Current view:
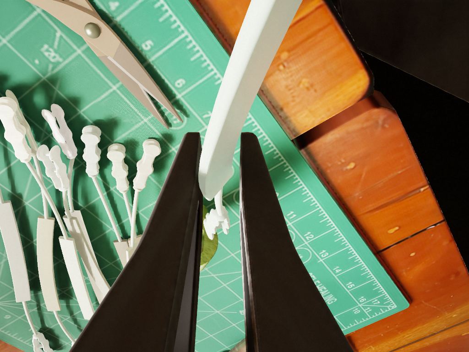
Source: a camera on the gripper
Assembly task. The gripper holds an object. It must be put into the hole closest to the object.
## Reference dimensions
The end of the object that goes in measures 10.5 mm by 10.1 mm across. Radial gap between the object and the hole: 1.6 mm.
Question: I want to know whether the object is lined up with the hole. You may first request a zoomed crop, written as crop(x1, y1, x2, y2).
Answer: crop(150, 170, 270, 290)
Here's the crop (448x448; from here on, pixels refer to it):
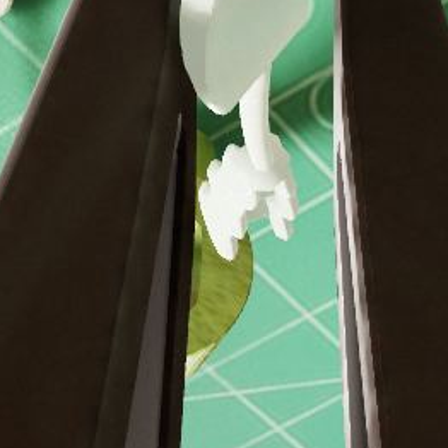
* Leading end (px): (243,217)
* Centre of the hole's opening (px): (155,262)
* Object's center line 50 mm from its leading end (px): (297,115)
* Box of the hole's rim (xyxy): [104, 212, 204, 313]
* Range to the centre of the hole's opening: 23.0 cm
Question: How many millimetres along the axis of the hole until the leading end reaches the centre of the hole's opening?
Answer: Hard to tell when looking along the axis: probably 16 to 40 mm. A side view would help.
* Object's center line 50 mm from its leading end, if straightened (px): (309,105)
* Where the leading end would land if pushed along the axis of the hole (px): (220,255)
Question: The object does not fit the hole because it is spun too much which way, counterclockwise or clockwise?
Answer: counterclockwise
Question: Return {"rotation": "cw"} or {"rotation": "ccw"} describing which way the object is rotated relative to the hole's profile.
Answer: {"rotation": "ccw"}
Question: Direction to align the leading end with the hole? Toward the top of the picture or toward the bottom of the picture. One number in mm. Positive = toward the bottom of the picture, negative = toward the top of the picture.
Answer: +1.3
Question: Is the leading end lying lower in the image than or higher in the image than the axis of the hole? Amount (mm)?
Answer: Higher, 1.3 mm
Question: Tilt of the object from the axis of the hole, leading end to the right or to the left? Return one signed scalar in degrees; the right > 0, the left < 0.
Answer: +1.4
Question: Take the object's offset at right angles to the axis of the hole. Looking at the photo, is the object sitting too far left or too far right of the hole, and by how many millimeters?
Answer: Too far right, 9.3 mm
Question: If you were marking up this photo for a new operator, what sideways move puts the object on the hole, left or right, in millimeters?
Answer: Left, 9.3 mm
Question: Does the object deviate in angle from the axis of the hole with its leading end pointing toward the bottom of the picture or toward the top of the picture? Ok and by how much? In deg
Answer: Up, 1.3°
